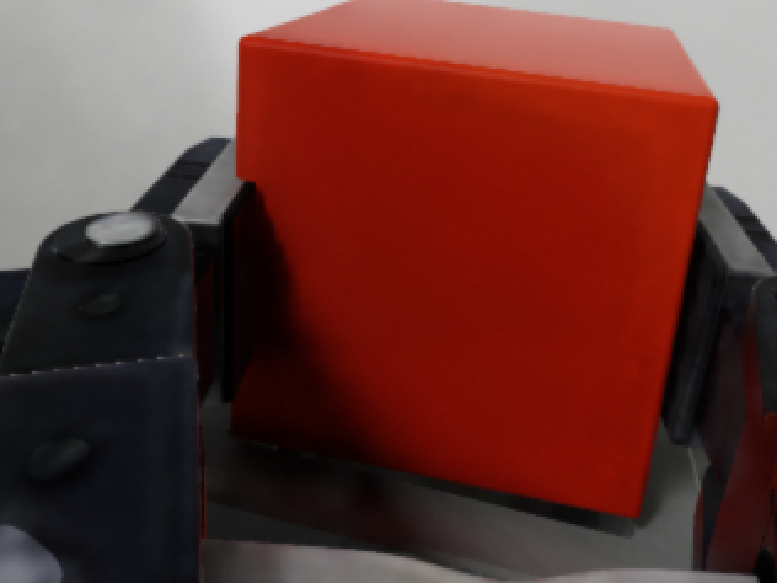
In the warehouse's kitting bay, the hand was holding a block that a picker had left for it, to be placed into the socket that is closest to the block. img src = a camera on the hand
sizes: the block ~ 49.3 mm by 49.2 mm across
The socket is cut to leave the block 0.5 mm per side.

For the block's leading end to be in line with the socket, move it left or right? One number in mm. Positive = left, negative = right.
1
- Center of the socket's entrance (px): (456, 380)
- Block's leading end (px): (463, 362)
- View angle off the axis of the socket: 60°
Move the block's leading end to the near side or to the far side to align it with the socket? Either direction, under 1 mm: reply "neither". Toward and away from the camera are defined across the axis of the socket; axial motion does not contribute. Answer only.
Far side
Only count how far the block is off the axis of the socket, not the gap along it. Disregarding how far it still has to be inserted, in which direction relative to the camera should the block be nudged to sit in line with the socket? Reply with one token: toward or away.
away
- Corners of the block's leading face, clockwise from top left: (354, 261), (626, 308), (641, 525), (226, 440)
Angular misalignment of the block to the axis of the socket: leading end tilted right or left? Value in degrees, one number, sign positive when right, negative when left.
4
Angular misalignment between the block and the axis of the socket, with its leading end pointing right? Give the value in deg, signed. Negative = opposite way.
4
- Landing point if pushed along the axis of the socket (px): (458, 388)
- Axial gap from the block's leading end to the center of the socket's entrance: 4 mm
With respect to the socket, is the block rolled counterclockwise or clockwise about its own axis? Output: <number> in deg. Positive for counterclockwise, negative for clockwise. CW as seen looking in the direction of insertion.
-1
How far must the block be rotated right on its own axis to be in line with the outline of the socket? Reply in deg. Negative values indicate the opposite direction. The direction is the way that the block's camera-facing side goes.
1
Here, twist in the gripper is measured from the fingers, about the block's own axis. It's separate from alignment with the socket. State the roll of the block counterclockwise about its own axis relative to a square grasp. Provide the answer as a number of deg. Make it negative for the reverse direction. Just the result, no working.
-10
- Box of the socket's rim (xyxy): [223, 281, 635, 540]
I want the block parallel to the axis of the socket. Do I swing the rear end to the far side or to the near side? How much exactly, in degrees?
Far side, 5°
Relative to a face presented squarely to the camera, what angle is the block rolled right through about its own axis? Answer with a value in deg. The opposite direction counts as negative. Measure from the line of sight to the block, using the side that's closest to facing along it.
-6
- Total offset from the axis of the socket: 2 mm
